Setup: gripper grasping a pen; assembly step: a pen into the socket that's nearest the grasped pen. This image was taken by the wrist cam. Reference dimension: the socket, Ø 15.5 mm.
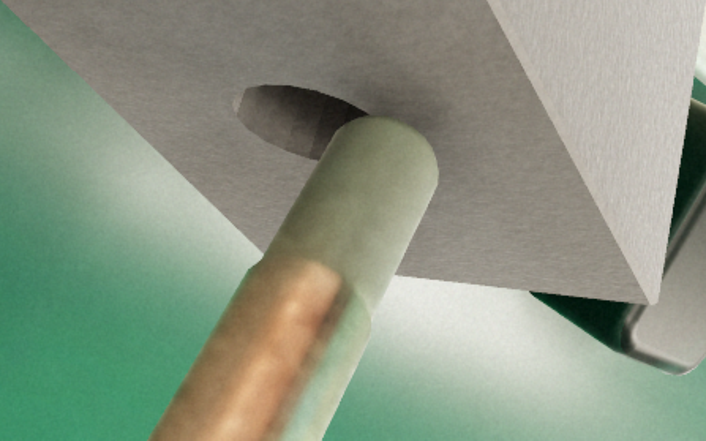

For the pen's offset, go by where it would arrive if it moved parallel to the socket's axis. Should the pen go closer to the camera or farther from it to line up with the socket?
Farther
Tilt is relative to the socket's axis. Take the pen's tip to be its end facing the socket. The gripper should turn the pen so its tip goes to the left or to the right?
So the tip goes to the left.
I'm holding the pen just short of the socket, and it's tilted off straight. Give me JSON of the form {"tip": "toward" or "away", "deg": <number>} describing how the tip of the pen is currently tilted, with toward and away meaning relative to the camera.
{"tip": "away", "deg": 19}
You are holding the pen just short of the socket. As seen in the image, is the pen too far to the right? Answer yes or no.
Yes
